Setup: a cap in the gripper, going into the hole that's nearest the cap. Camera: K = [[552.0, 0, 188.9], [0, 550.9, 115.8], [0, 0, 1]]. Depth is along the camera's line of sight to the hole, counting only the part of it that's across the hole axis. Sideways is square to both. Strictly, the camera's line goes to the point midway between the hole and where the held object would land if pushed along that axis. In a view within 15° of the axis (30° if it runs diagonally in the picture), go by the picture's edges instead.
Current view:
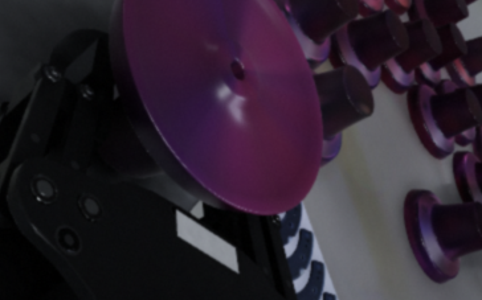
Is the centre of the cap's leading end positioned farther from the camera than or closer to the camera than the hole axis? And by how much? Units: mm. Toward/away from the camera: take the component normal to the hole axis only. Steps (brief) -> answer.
Leading end at (131, 124), hole at (106, 88)
Gap along the axis ≈ 16.0 mm
Pushed straight in, it lands at (102, 139)
Its miss has a component of 29.4 px closer to the camera
Scale that way ≈ 2.14 px/mm
Offset = 29.4 / 2.14 = 13.7 mm
Answer: Closer, 13.7 mm
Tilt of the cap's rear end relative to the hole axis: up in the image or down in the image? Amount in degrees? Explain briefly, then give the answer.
Leading end at (131, 124)
30 mm back along its center line: (196, 91)
If it were straight, that would be at (194, 90)
The difference has a component of 1.3 px down in the image
At about 3.45 px/mm, that's 1.3 / 3.45 = 0.4 mm
Its rear end leans asin(0.4 / 30) = 1° that way, so its leading end points up in the image
Answer: Down, 1°
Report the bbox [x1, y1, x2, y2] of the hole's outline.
[48, 29, 156, 150]
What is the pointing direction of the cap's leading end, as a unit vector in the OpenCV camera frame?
[-0.70, 0.33, 0.64]
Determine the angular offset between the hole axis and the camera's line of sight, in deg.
43°
